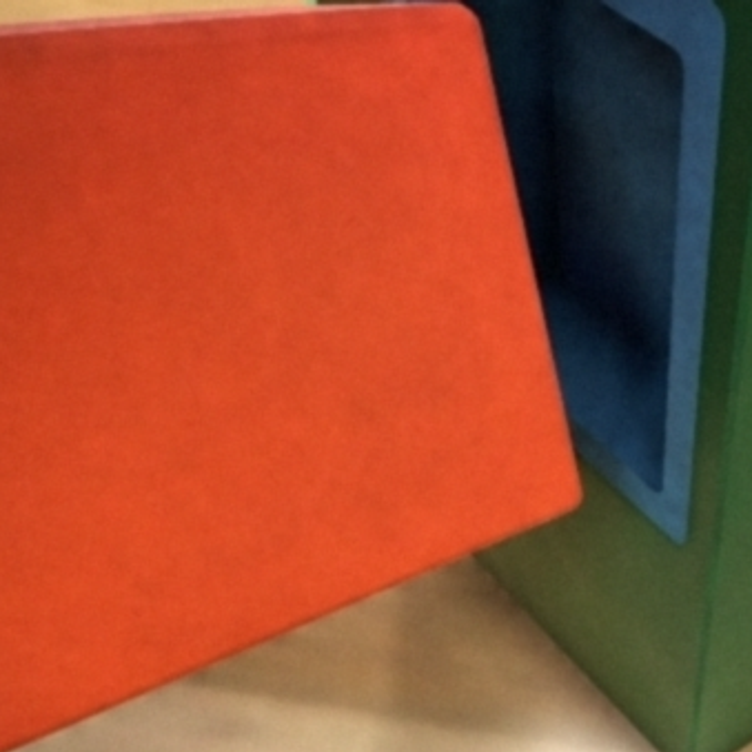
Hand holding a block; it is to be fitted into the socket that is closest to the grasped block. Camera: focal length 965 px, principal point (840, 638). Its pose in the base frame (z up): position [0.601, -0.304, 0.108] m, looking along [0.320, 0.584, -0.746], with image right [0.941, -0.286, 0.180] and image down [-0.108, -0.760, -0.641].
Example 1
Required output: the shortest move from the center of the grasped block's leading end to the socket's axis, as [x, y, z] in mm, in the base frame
[2.2, -4.1, 4.7]

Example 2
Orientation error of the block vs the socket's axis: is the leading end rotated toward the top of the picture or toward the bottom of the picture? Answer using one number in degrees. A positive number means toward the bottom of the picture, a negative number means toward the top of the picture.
1

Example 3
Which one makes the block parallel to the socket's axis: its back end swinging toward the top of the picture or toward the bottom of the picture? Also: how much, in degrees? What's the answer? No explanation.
Down, 1°

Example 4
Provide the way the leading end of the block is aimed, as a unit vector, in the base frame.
[0.88, 0.47, -0.02]

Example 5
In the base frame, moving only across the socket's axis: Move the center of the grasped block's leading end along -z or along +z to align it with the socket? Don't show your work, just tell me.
+z

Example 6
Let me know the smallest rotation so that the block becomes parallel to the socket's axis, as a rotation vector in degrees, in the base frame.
[1, -1, 0]

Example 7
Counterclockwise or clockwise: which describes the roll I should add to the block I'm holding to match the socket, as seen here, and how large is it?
Clockwise, 19°.

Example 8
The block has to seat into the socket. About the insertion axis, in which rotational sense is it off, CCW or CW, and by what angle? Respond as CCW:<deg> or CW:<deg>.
CCW:19

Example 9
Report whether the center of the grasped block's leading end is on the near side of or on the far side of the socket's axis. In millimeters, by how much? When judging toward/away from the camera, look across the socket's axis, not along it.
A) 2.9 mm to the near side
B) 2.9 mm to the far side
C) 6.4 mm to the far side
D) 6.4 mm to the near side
C

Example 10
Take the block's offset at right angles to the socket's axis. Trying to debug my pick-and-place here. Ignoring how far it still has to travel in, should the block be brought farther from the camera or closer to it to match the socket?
Closer

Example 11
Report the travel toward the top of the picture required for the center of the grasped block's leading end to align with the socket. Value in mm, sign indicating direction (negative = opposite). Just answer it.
1.6

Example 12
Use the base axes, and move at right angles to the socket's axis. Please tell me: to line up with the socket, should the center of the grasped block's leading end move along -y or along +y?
-y
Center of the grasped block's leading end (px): (436, 256)
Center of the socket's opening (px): (536, 211)
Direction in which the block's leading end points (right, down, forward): [0.69, -0.44, 0.57]
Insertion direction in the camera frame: [0.70, -0.45, 0.56]
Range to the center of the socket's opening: 9.8 cm
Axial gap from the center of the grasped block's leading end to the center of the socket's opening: 7.7 mm
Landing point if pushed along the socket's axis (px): (511, 237)
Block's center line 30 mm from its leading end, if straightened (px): (54, 351)
